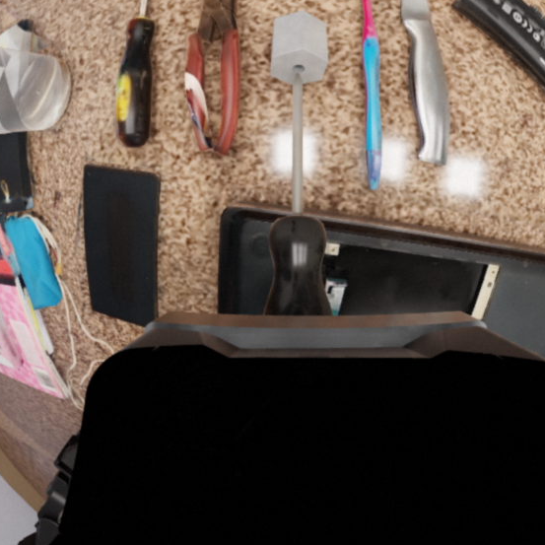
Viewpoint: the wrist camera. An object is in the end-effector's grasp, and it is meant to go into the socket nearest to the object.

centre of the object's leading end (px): (297, 73)
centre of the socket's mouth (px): (298, 68)
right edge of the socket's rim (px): (305, 68)
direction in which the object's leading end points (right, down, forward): [-0.01, -1.00, 0.10]
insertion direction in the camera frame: [-0.01, -0.99, 0.12]
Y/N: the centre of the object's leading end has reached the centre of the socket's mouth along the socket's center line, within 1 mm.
yes
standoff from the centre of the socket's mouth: 0.7 mm
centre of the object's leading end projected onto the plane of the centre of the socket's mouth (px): (297, 72)
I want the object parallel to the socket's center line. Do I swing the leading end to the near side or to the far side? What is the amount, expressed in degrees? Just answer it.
far side, 2°
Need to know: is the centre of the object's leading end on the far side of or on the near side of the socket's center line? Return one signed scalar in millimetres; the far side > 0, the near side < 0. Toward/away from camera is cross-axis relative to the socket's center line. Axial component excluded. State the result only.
3.4
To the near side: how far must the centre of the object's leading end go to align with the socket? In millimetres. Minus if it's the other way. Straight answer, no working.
3.4
